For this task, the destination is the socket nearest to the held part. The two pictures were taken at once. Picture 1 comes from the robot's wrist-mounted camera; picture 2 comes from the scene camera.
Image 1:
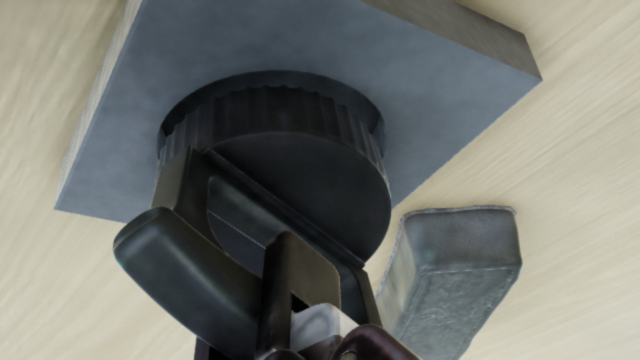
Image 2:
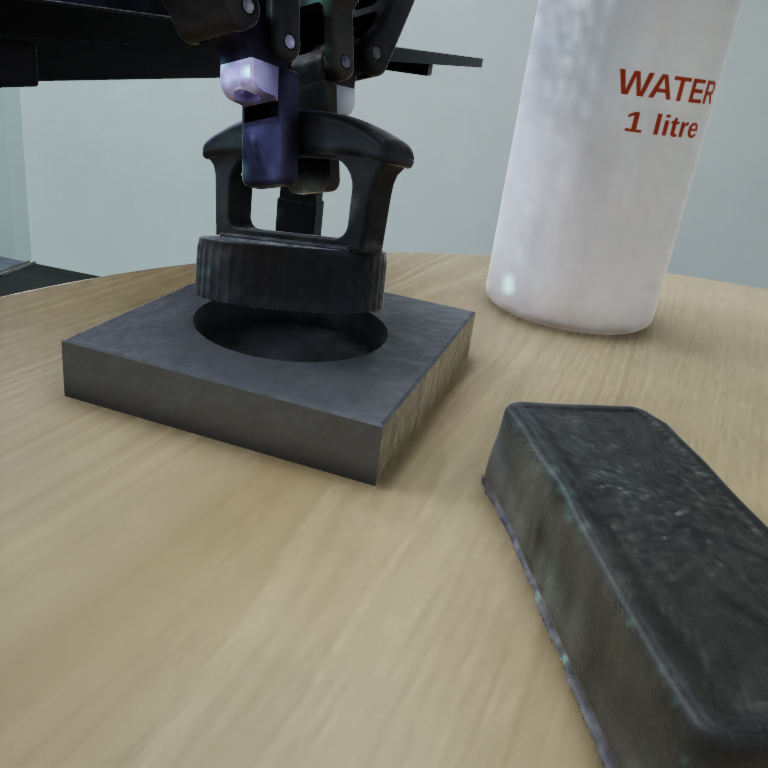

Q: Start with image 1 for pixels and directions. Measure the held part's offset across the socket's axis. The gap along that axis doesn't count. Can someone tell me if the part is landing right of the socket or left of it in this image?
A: It's landing left of it.
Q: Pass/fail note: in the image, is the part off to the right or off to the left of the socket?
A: Off to the left
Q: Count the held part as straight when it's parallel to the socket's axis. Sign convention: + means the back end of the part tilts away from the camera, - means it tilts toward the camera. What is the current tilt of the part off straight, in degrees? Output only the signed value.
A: -13
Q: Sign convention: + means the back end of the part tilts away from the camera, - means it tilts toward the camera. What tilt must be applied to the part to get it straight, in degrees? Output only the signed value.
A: +13
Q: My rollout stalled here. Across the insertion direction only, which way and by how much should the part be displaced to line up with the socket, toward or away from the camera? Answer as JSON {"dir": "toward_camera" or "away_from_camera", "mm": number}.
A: {"dir": "toward_camera", "mm": 0.9}
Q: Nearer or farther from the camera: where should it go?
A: nearer
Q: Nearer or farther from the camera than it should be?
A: farther
